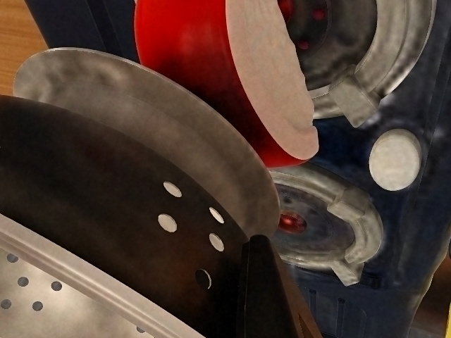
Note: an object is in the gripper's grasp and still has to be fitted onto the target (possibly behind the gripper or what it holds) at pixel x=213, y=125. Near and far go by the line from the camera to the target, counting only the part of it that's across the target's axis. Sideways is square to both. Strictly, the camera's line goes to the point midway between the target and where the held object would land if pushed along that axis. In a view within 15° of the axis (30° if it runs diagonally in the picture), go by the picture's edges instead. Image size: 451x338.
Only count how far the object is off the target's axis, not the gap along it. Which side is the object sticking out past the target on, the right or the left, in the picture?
left
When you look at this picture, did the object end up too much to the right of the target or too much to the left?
left
